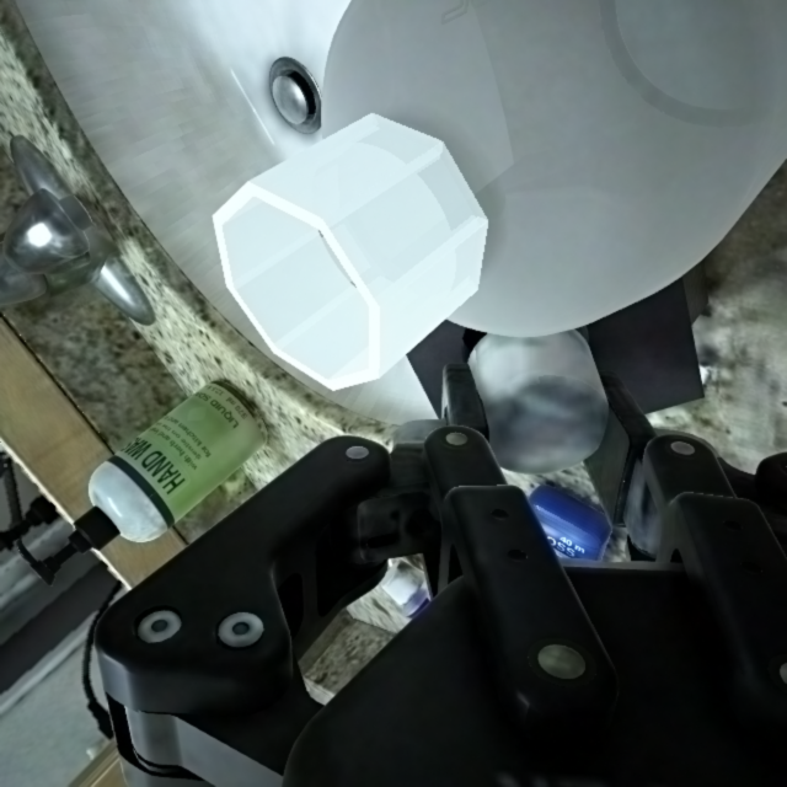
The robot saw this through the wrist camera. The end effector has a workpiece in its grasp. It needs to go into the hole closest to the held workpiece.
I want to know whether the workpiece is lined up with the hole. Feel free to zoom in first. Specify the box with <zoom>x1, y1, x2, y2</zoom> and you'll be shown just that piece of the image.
<zoom>350, 200, 620, 470</zoom>
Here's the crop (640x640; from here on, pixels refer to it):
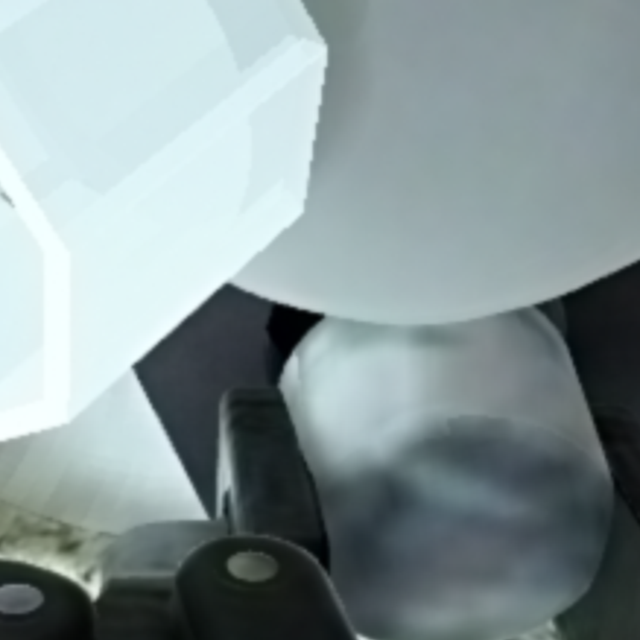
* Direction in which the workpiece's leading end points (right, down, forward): [0.02, -0.64, 0.77]
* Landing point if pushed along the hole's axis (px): x=408, y=334
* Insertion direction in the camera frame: [0.03, -0.62, 0.78]

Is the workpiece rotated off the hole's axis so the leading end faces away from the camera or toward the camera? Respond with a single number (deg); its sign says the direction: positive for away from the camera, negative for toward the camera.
-1

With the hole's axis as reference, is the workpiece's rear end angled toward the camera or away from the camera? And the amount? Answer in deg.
1° away
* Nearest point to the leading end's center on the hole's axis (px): x=428, y=415
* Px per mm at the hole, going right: 9.2
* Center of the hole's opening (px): x=412, y=348
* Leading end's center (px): x=423, y=402

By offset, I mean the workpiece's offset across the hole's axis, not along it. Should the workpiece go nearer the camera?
No

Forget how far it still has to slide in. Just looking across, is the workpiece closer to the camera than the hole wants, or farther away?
closer
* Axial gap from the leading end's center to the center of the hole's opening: 12.5 mm
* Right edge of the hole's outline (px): x=565, y=313
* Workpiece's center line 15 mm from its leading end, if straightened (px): x=444, y=494
